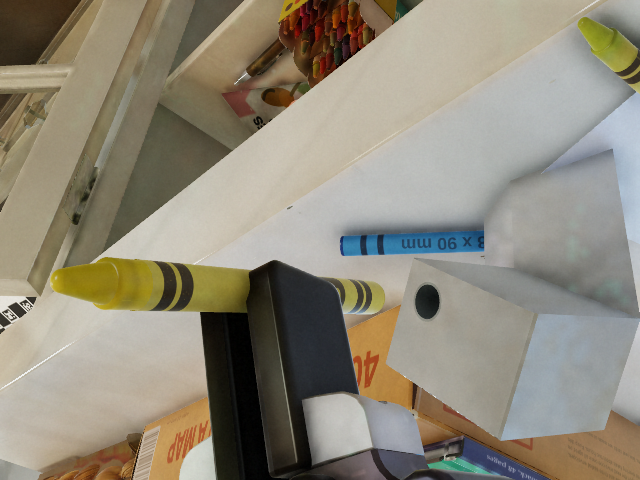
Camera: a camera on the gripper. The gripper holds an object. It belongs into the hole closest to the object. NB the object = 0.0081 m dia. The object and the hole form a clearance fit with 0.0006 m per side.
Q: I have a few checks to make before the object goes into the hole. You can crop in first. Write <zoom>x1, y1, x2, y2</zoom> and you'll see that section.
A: <zoom>280, 170, 510, 400</zoom>
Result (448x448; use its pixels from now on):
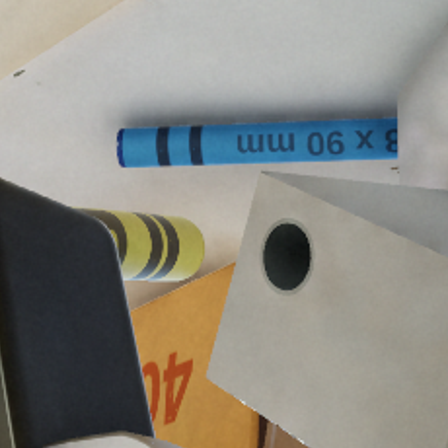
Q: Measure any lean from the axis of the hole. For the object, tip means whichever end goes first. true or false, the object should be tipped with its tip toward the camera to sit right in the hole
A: true
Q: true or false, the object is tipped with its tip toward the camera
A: false
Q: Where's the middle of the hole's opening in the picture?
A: x=286, y=256
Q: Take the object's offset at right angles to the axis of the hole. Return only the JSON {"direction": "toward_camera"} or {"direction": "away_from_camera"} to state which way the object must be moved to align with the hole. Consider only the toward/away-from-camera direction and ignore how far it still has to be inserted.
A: {"direction": "away_from_camera"}
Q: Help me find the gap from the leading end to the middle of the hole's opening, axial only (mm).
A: 22.5 mm
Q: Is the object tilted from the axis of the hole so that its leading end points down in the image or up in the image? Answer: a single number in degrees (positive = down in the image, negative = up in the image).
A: 0
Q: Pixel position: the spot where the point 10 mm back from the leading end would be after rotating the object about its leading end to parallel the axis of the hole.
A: x=115, y=244
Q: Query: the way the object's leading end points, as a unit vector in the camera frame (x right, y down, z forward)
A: [0.55, 0.09, 0.83]
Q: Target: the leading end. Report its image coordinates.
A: x=178, y=248
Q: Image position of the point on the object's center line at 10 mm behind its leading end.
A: x=137, y=246
